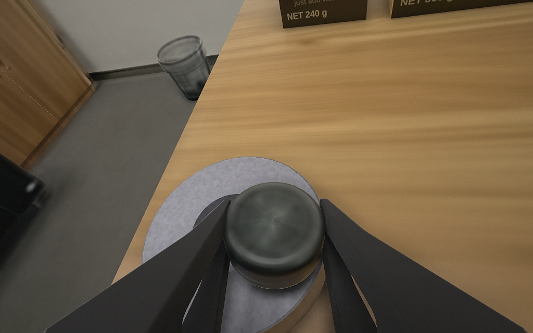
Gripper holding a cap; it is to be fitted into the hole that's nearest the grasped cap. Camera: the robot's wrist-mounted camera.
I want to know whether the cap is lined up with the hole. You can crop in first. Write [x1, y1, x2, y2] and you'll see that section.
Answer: [160, 33, 460, 333]
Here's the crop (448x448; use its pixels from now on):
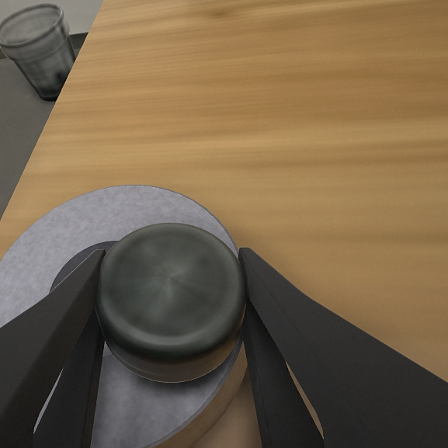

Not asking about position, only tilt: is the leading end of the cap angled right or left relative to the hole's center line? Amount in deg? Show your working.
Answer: Leading end at (170, 309)
10 mm back along its center line: (169, 292)
If it were straight, that would be at (163, 295)
The difference has a component of 6.1 px right
At about 3.54 px/mm, that's 6.1 / 3.54 = 1.7 mm
Its upper end leans asin(1.7 / 10) = 10° that way, so its leading end points left
So: Left, 10°

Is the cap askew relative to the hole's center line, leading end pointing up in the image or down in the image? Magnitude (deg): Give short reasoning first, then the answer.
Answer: Leading end at (170, 309)
10 mm back along its center line: (169, 292)
If it were straight, that would be at (163, 295)
The difference has a component of 2.9 px up in the image
At about 3.38 px/mm, that's 2.9 / 3.38 = 0.9 mm
Its upper end leans asin(0.9 / 10) = 5° that way, so its leading end points down in the image
So: Down, 5°

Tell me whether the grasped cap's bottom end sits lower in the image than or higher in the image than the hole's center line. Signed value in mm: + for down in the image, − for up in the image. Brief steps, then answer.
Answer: Leading end at (170, 309), hole at (104, 293)
Gap along the axis ≈ 10.8 mm
Pushed straight in, it lands at (177, 322)
Its miss has a component of 35.1 px down in the image
Scale that way ≈ 2.88 px/mm
Offset = 35.1 / 2.88 = 12.2 mm
So: 12.2

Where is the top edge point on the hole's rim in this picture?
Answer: (109, 241)
